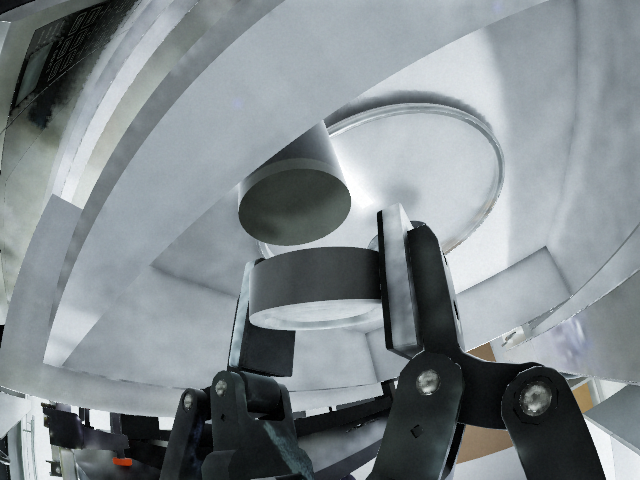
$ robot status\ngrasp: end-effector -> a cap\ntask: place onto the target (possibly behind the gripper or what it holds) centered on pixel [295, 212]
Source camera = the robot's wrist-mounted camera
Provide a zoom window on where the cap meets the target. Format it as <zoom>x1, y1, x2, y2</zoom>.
<zoom>110, 80, 430, 400</zoom>
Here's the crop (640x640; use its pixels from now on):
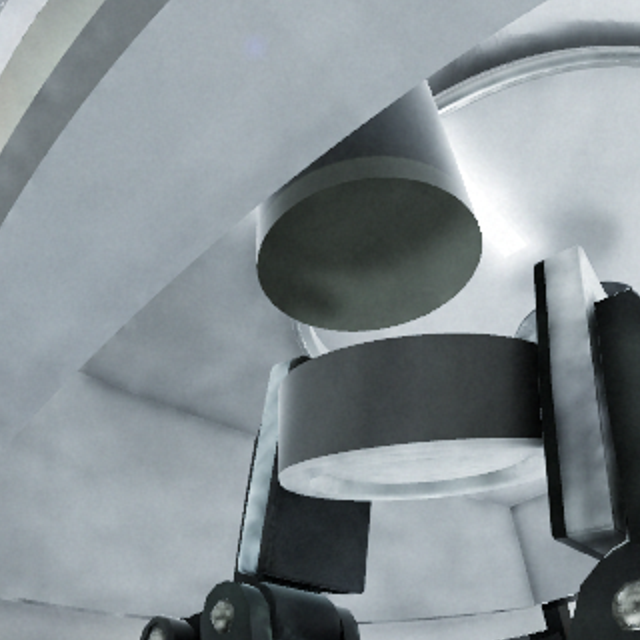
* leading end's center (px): (422, 391)
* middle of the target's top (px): (371, 265)
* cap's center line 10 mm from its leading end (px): (428, 459)
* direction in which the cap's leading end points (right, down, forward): [-0.08, -0.90, 0.43]
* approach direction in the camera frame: [-0.19, -0.80, 0.57]
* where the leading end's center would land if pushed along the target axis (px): (391, 247)
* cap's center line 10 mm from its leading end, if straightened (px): (436, 455)

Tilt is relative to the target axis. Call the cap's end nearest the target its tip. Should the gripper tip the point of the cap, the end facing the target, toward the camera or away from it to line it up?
Away from it

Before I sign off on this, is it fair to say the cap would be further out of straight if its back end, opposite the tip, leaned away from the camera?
Yes

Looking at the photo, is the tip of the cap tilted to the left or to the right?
To the right.

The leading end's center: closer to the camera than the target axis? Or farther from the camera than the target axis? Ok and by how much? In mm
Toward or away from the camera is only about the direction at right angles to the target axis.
closer, 3.7 mm
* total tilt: 11°
